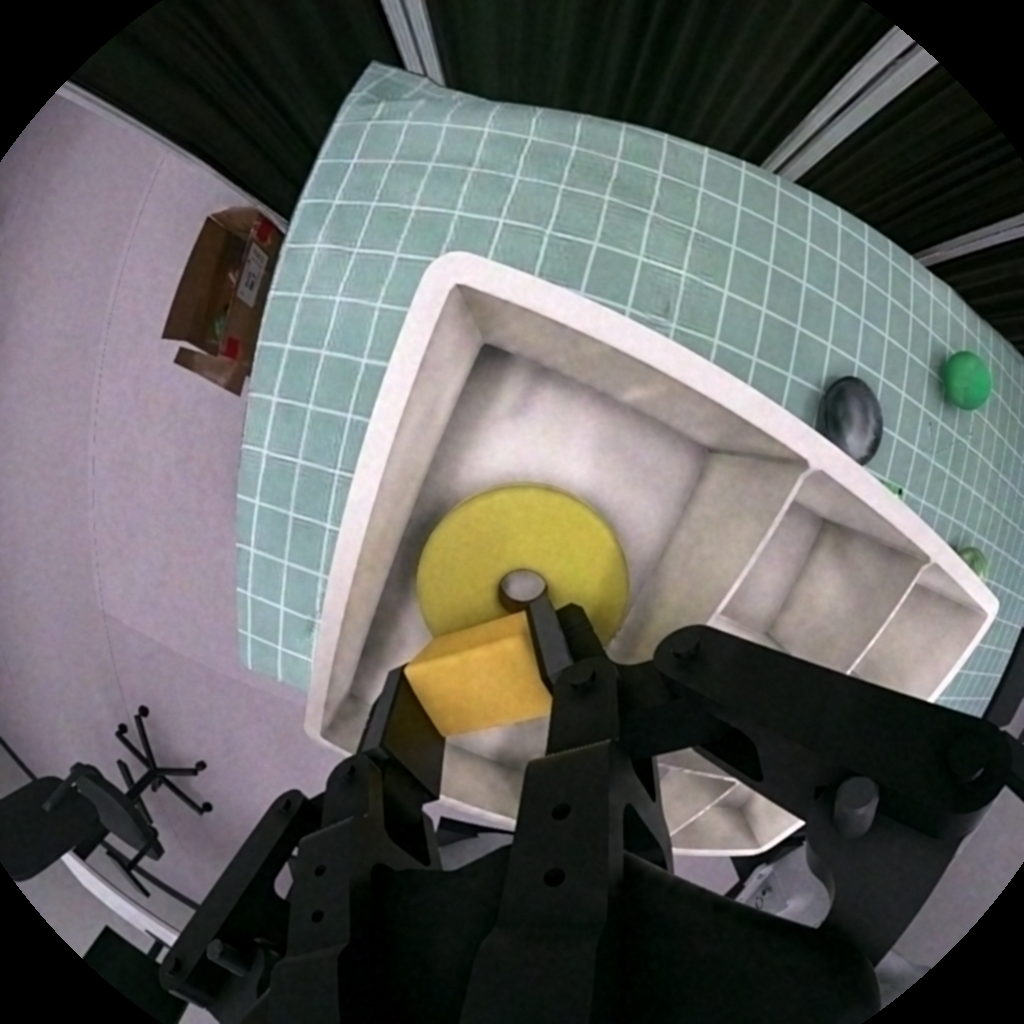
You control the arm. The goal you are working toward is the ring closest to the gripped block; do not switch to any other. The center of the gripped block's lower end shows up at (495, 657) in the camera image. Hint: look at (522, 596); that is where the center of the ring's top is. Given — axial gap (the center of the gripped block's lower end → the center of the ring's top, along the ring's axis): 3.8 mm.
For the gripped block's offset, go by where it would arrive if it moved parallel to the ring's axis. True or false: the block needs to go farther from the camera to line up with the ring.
False
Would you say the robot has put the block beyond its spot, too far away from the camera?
Yes
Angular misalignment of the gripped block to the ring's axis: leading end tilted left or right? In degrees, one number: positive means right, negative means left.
9
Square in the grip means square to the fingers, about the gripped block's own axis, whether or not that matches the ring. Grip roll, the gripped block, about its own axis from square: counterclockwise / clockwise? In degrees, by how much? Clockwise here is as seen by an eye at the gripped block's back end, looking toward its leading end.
clockwise, 6 deg
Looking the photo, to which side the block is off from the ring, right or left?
Left
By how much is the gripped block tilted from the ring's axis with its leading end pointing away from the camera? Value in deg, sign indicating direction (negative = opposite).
3
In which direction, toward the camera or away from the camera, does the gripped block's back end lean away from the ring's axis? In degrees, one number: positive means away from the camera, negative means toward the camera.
-3
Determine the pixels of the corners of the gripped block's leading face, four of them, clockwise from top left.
(430, 638), (535, 605), (564, 675), (460, 701)
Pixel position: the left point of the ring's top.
(416, 585)
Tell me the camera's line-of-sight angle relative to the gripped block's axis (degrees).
29 deg
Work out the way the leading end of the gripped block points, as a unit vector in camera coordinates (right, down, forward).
[0.19, -0.11, 0.98]
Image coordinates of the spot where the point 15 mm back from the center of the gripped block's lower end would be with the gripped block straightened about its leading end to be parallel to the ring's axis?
(491, 684)
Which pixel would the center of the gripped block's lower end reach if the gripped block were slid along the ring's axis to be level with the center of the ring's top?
(496, 651)
